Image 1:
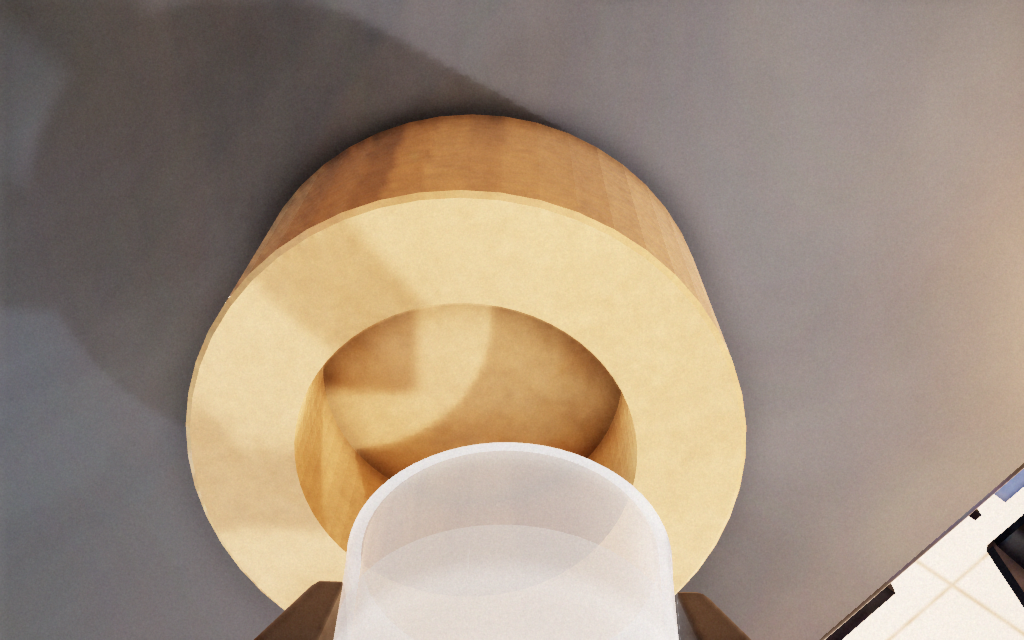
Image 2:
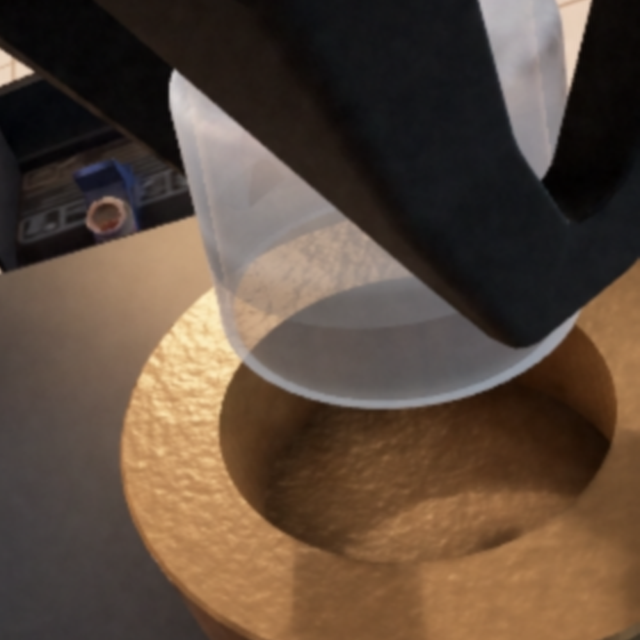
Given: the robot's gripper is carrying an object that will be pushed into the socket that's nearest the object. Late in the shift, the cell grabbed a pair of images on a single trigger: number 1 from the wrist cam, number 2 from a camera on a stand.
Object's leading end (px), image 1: (509,566)
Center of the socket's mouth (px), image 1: (465,459)
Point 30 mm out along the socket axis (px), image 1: (450,638)
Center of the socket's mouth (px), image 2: (397,408)
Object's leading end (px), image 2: (388,291)
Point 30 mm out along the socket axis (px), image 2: (330,232)
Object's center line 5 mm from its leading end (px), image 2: (383,259)
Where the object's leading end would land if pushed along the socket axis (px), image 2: (407,345)
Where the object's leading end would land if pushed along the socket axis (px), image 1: (510,513)

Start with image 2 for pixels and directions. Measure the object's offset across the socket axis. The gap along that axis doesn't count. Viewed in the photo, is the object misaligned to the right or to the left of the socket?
Right

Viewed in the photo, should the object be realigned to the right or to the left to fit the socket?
Left

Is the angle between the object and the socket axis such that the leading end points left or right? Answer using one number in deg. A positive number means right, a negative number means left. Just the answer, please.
-6.6

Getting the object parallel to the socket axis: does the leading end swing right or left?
Right

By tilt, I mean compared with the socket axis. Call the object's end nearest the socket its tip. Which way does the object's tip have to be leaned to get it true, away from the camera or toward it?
Away

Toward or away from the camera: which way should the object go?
Toward the camera

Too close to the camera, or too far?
Too far.
